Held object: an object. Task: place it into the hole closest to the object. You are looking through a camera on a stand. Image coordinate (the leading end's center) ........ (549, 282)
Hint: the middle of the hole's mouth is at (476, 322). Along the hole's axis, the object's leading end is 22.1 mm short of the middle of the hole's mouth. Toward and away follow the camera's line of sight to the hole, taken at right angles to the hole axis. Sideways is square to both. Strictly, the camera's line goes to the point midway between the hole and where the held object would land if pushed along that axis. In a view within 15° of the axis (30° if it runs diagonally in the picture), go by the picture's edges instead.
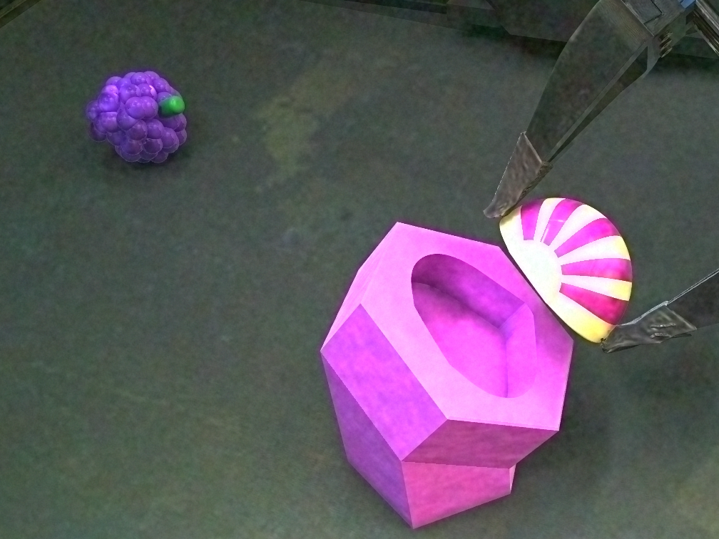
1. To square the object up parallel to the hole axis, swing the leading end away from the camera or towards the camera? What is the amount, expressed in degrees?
16° away
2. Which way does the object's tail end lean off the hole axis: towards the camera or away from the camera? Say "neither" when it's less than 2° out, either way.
away
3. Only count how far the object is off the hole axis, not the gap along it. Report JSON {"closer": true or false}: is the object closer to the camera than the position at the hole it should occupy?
{"closer": false}
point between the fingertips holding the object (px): (544, 284)
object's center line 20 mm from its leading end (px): (592, 245)
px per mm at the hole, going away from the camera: 1.7
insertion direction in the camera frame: [-0.53, 0.54, 0.65]
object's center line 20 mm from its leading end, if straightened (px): (585, 247)
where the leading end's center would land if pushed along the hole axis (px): (513, 316)
